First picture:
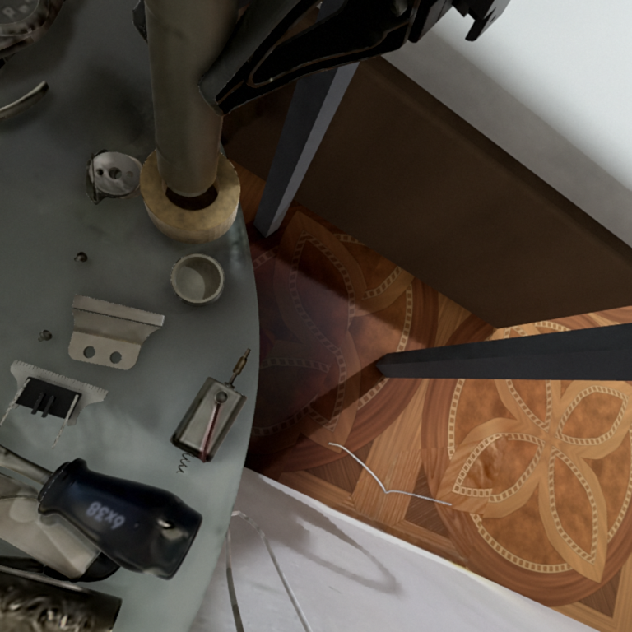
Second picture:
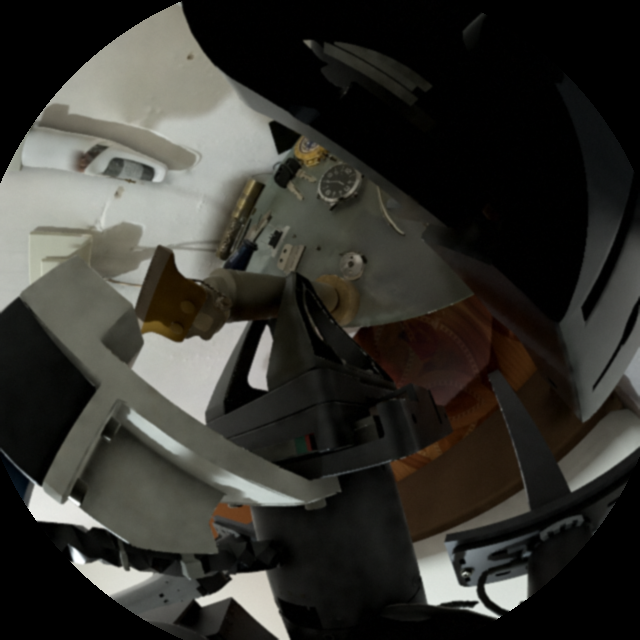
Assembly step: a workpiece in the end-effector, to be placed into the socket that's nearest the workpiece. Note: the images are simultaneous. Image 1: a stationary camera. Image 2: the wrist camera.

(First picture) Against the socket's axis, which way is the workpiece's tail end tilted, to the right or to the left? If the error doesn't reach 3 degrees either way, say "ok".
Right
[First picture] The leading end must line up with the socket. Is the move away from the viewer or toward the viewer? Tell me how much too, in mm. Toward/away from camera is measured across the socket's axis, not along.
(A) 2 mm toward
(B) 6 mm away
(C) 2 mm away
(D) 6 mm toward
A
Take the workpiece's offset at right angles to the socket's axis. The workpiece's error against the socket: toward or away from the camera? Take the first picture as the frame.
Away
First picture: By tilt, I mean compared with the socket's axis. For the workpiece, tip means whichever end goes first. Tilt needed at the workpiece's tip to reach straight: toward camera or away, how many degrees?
Away, 8°
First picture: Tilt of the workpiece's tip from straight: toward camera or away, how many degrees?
Toward, 8°
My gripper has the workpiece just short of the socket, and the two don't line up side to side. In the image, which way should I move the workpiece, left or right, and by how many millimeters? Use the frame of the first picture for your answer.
Right, 1 mm
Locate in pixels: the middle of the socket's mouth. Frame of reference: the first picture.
[191, 184]
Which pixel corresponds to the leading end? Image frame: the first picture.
[187, 177]
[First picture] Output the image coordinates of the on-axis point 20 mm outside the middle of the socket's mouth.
[189, 160]
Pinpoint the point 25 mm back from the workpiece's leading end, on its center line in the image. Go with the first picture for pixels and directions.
[188, 136]
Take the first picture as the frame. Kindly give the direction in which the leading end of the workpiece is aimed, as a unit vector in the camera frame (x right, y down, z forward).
[-0.31, 0.28, 0.91]
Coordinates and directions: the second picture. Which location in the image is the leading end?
[327, 298]
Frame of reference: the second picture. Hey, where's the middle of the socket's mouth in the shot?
[326, 300]
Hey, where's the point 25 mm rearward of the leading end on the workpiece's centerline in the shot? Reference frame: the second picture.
[311, 297]
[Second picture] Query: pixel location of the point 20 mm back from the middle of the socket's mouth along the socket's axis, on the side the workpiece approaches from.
[311, 297]
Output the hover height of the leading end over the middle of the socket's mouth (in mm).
2
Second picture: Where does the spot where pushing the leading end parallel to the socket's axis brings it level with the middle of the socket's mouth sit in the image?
[328, 298]
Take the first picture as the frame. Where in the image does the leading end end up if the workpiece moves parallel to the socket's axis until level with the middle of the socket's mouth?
[187, 180]
